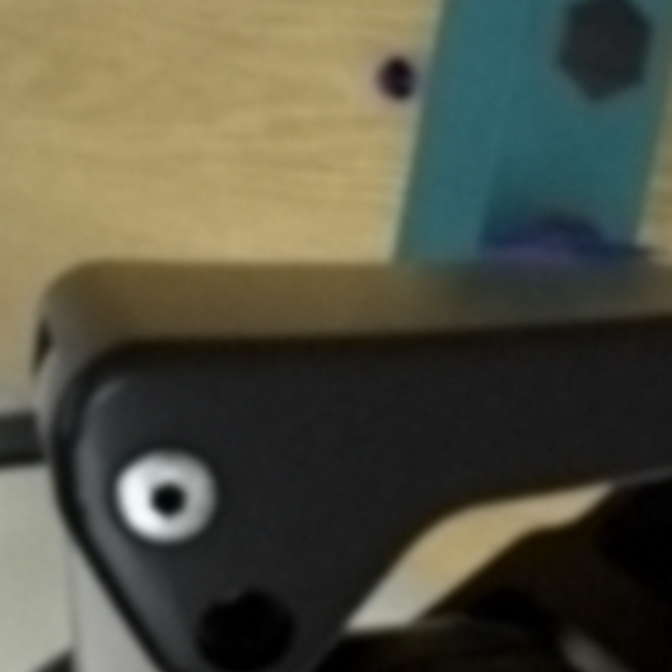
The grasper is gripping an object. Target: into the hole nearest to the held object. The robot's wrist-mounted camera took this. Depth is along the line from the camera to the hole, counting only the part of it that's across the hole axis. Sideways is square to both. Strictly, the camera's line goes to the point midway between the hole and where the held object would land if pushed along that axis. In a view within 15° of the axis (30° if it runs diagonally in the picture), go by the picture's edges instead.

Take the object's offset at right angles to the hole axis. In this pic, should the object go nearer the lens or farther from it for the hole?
Farther
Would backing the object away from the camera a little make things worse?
No
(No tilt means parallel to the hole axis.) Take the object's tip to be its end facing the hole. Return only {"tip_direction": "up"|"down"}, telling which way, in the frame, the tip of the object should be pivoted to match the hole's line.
{"tip_direction": "up"}
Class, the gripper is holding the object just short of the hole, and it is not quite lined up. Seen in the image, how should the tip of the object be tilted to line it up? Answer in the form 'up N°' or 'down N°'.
up 9°
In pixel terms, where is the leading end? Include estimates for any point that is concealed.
[503, 271]
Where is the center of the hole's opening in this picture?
[559, 272]
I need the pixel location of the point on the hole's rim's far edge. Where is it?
[600, 295]
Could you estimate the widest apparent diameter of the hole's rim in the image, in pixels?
118 px
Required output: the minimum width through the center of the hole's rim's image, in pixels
96 px
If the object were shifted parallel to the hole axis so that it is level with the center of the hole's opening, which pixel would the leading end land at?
[499, 269]
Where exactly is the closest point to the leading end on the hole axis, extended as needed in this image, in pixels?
[563, 274]
